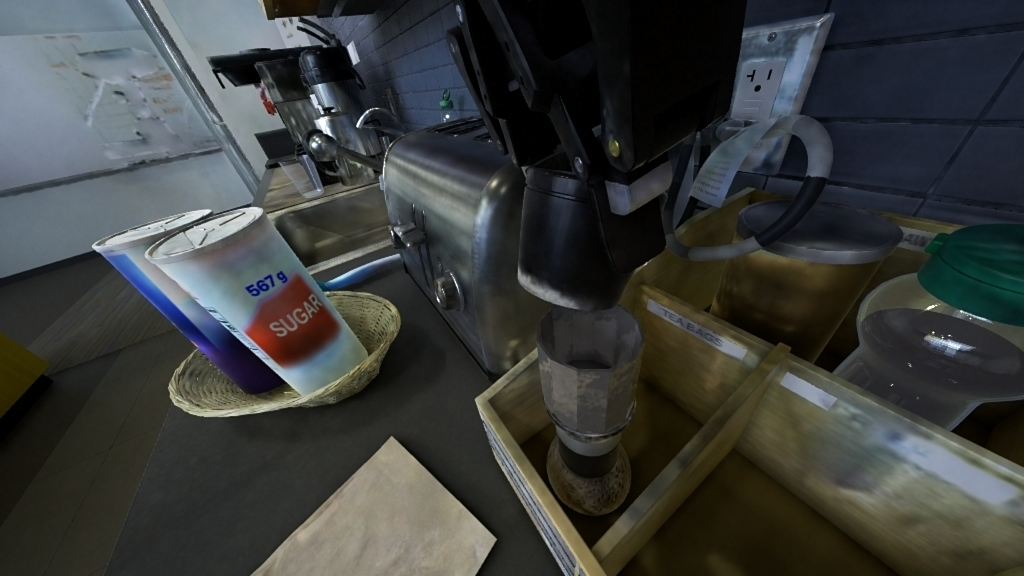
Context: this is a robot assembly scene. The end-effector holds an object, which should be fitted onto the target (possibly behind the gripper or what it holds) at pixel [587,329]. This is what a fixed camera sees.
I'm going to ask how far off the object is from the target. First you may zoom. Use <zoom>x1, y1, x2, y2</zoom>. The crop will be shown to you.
<zoom>480, 150, 780, 450</zoom>
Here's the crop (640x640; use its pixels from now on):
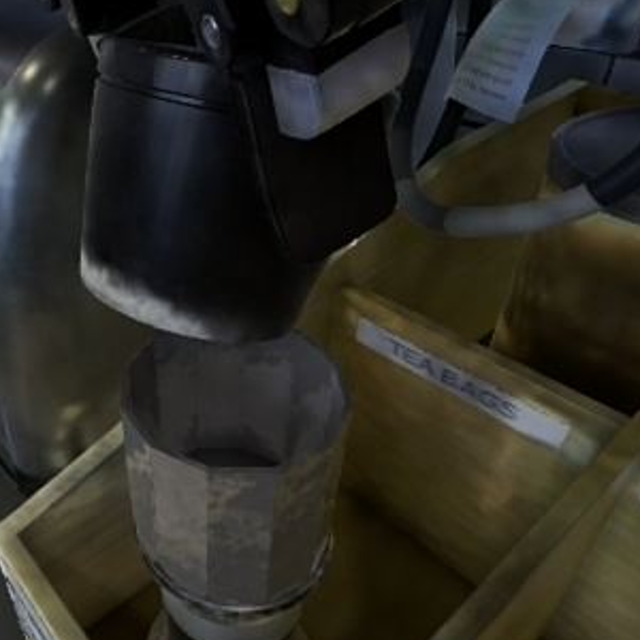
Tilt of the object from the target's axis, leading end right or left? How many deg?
Left, 16°
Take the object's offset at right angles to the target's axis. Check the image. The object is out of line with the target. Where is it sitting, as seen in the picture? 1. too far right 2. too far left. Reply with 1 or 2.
2
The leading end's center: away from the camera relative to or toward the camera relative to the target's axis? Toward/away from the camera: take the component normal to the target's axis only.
Away
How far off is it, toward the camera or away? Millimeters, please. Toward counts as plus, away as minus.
-16.3 mm
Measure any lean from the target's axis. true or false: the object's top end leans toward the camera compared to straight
false
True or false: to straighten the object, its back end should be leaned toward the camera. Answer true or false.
true
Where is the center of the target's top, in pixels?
(230, 383)
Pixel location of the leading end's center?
(185, 294)
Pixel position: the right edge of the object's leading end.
(294, 320)
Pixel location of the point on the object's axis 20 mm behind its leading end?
(208, 211)
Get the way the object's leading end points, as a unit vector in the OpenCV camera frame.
[-0.18, 0.91, 0.38]
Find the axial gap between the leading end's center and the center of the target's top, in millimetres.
12.5 mm
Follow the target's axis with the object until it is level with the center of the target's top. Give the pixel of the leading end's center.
(187, 335)
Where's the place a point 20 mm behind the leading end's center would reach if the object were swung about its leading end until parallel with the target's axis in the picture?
(182, 219)
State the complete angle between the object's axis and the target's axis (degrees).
23°
